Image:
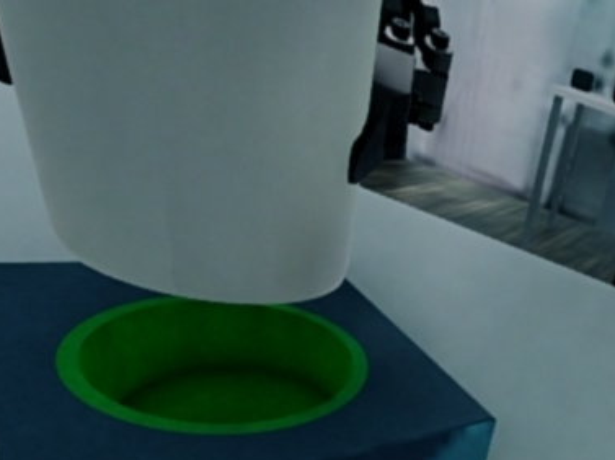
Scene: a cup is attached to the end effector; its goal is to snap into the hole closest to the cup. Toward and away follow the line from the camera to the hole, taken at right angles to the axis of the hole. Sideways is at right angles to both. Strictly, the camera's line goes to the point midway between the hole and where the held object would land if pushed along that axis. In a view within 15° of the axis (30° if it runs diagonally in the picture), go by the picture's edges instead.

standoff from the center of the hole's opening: 31 mm
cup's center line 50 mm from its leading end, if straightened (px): (194,54)
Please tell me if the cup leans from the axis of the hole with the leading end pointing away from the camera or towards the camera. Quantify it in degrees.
0°
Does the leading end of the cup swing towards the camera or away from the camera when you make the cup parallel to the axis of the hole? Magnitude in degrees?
0°
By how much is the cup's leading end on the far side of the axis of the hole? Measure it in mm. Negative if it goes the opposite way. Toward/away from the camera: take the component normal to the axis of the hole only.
7
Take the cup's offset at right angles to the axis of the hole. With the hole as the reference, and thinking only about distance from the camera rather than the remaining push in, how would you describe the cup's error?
Further from the camera than the target
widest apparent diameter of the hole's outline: 274 px
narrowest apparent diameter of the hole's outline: 122 px
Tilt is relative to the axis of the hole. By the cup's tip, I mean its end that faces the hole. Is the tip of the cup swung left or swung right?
It's swung left.
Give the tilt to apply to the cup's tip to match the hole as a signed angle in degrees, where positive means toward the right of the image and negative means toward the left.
+3°
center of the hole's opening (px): (229,353)
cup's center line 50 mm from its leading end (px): (207,58)
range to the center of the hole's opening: 21.2 cm
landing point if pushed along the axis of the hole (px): (226,342)
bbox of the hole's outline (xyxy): [78, 300, 352, 423]
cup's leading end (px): (216,252)
